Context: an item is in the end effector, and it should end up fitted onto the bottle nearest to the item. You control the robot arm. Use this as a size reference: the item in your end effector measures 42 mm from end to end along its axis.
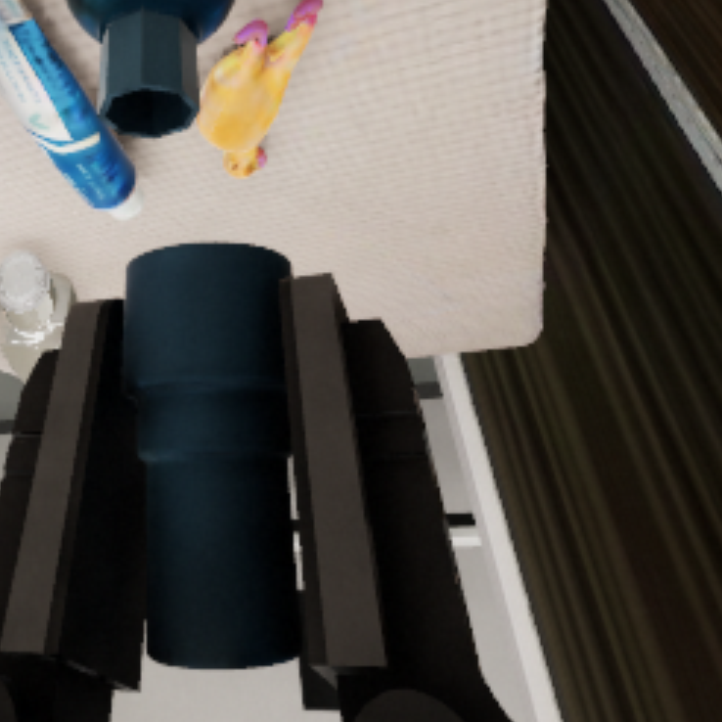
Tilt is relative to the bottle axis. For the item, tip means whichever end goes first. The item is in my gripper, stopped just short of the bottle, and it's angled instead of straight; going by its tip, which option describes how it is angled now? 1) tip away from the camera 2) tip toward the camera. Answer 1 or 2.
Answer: 2
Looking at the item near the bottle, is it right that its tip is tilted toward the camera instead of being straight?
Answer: Yes
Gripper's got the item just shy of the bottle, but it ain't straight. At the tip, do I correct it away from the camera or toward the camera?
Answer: Away
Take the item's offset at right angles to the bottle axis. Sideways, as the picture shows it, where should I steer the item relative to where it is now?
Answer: Further left
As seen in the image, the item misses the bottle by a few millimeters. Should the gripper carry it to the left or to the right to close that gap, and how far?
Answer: To the left, 9.3 mm
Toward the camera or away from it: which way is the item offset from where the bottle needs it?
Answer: Toward
